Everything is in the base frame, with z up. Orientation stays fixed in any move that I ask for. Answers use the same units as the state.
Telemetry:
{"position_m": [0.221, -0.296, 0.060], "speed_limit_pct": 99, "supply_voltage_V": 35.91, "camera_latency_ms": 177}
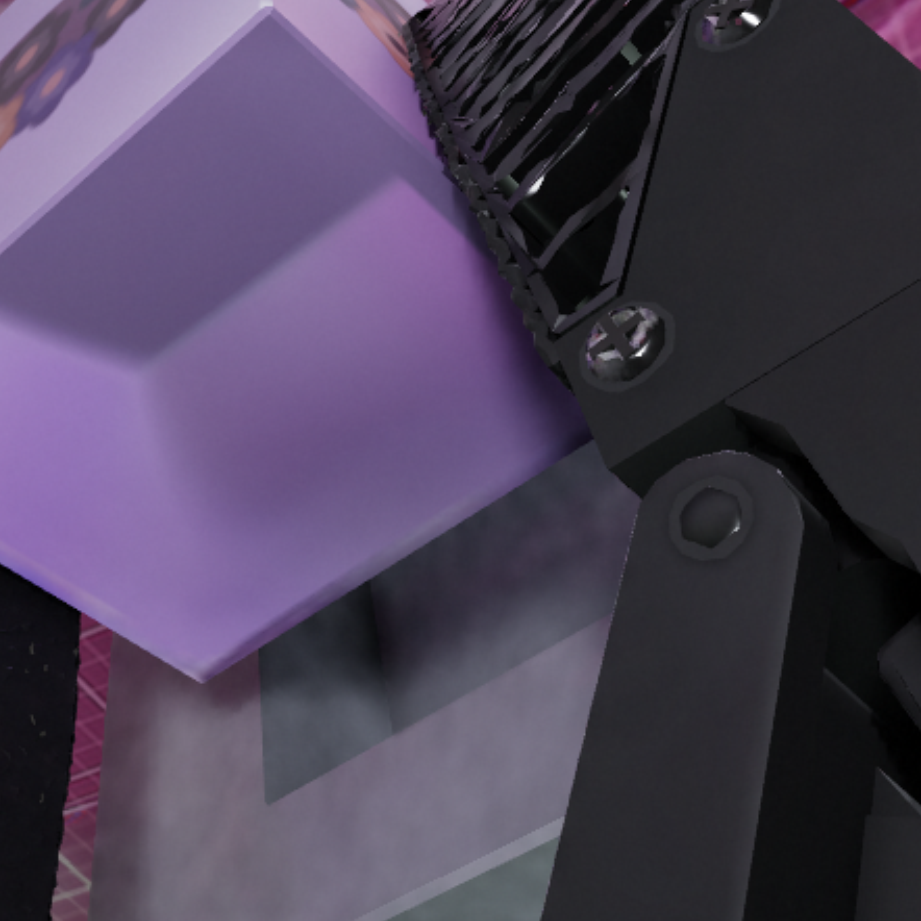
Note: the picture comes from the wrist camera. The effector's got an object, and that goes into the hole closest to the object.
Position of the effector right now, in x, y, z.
[0.221, -0.296, 0.060]
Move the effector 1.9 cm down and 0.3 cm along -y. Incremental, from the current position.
[0.000, -0.003, -0.019]
